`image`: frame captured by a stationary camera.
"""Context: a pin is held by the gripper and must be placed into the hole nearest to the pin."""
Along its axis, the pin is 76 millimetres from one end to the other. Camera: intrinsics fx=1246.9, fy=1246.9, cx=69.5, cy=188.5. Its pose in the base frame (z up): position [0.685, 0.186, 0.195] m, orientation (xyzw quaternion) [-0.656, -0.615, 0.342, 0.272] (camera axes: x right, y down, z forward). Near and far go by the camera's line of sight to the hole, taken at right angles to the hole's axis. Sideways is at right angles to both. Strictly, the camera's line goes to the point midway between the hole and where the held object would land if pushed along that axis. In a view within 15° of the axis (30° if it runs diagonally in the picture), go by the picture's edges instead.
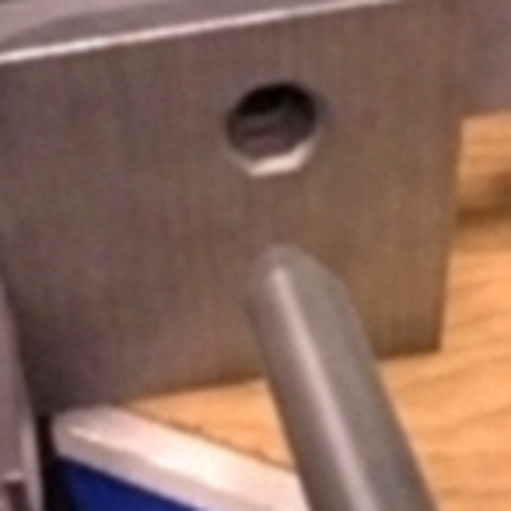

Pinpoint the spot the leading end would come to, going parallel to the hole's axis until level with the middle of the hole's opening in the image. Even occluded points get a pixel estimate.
(225, 112)

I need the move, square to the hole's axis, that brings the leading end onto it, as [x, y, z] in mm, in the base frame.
[-0.5, 5.0, -2.8]

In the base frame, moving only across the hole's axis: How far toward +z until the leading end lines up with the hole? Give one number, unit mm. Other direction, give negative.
-3

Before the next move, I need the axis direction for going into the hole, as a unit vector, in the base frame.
[-1.00, -0.09, 0.01]

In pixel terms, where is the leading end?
(277, 261)

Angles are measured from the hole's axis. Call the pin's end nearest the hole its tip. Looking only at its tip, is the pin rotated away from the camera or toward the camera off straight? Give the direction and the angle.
Toward the camera, 2.5°

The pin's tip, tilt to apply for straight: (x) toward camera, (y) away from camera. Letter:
y

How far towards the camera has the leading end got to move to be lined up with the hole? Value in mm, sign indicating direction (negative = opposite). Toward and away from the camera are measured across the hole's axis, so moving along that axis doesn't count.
-4

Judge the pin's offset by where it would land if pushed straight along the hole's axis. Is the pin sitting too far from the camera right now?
No

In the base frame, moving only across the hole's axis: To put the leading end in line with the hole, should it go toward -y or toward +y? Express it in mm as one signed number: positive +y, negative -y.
5

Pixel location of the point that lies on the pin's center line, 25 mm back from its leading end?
(368, 501)

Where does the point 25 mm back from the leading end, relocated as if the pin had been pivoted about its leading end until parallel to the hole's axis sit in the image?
(359, 494)

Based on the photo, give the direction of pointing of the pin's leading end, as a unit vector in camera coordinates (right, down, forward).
[-0.13, -0.64, 0.76]

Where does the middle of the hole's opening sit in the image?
(274, 127)

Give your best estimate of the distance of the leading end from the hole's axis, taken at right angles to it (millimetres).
6 mm
